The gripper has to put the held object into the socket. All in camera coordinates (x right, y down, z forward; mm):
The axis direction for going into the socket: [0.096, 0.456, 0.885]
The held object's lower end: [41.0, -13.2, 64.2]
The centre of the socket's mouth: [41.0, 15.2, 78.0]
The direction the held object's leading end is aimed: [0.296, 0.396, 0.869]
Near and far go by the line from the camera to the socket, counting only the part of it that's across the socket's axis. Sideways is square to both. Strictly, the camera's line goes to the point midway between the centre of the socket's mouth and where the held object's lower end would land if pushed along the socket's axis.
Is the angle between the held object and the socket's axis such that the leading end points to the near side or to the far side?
far side

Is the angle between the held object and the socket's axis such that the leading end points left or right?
right

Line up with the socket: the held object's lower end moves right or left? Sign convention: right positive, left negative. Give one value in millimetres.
12.4

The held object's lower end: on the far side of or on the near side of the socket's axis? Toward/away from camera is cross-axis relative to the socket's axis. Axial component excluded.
far side
